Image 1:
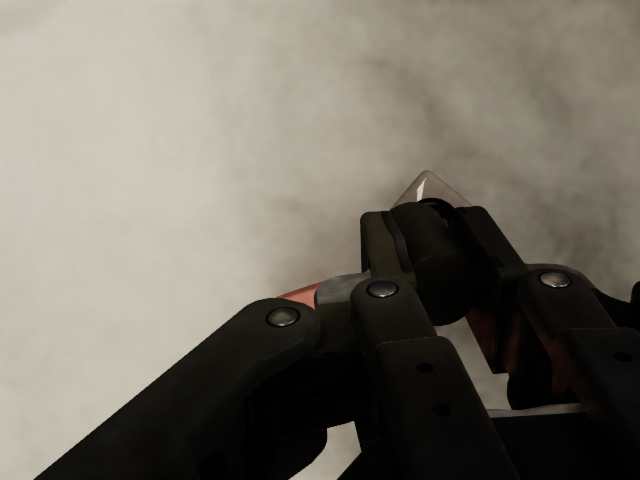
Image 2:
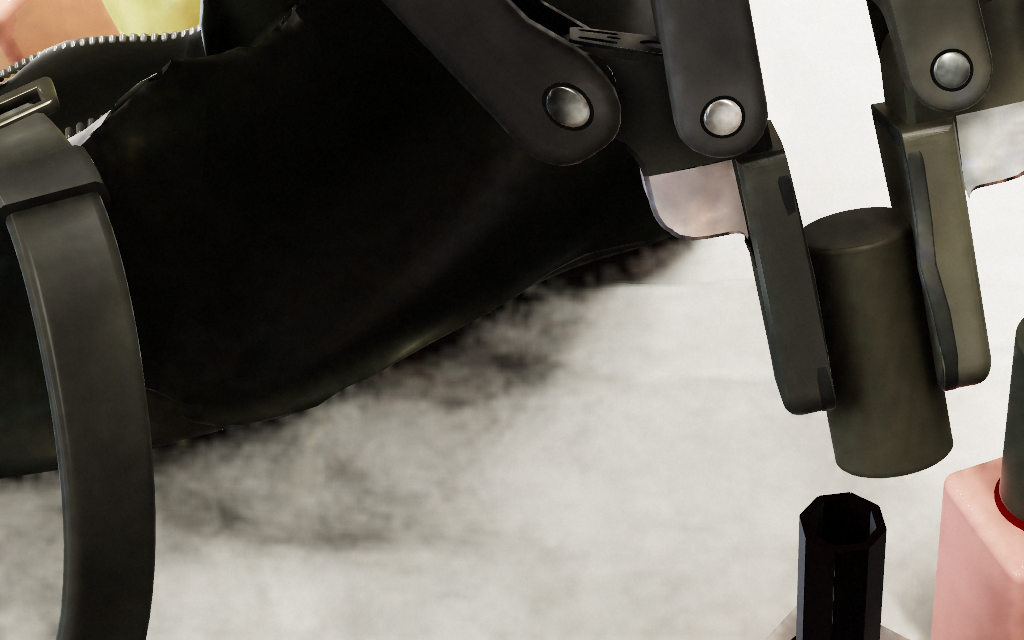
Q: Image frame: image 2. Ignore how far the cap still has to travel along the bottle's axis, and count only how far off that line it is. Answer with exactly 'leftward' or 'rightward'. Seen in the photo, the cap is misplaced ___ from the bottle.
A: rightward

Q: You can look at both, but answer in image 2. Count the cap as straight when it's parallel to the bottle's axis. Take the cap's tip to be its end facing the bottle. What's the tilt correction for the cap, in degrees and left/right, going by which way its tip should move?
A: 12° left

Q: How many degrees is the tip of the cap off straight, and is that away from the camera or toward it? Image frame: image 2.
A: 18°, toward the camera

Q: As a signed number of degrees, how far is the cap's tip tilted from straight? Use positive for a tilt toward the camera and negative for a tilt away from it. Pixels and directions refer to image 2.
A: +18°

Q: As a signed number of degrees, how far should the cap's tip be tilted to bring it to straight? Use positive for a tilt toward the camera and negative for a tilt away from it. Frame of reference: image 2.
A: -18°

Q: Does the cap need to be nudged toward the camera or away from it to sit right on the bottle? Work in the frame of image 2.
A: Toward it

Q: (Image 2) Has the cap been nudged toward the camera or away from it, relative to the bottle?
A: Away from it
